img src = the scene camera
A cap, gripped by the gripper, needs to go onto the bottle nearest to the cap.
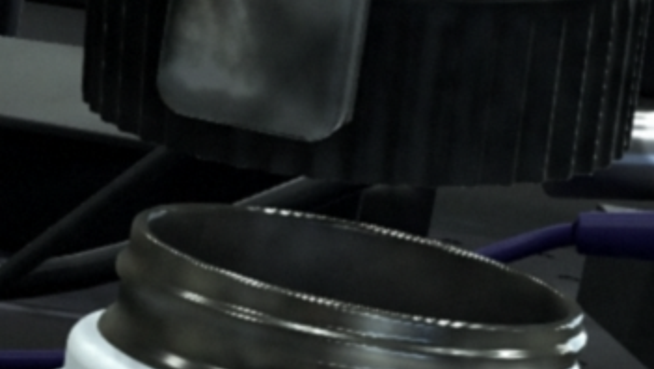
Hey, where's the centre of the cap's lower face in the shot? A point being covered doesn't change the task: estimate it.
(356, 119)
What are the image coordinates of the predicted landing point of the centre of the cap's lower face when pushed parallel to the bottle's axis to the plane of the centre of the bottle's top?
(326, 258)
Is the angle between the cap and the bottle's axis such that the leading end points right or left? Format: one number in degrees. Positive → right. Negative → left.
+6
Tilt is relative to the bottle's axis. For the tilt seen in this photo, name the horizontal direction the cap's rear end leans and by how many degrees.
Left, 6°
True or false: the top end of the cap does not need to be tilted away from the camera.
False
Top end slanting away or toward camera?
toward
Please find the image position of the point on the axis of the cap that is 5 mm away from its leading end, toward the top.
(360, 80)
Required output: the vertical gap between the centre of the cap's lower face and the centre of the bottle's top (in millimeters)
17.8 mm
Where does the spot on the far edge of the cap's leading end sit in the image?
(367, 60)
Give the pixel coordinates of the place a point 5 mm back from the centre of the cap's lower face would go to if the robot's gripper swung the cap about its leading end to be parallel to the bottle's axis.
(364, 80)
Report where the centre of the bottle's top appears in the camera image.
(359, 263)
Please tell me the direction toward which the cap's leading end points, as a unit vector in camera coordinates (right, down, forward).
[-0.09, 0.97, 0.24]
